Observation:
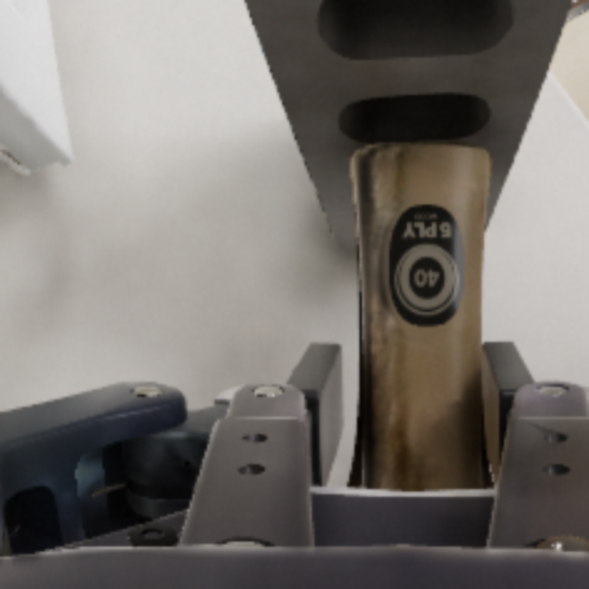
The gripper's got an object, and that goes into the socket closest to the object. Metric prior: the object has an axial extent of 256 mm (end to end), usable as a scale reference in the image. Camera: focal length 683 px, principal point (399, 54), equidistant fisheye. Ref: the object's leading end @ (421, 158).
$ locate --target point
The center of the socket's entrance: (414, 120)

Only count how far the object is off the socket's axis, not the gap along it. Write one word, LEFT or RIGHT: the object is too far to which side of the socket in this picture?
RIGHT
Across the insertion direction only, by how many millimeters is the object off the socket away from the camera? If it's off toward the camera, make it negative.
+11.1 mm
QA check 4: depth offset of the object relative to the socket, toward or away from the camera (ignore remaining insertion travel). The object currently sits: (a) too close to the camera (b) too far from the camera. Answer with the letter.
b
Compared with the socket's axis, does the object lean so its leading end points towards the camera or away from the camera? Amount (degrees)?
0°
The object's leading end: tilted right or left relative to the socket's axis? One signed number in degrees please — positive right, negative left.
4
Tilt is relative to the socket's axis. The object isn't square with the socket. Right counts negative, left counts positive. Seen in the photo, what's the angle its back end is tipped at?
4°
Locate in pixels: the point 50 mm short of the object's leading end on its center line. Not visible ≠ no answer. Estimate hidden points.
(417, 373)
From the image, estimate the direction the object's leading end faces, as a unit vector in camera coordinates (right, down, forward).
[0.02, -0.87, 0.50]
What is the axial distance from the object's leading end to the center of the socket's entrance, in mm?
4.8 mm
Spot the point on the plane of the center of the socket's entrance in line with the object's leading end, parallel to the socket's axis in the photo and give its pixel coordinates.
(419, 139)
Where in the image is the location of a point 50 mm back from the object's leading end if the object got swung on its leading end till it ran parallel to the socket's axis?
(435, 372)
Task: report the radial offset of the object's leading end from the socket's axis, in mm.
11.2 mm
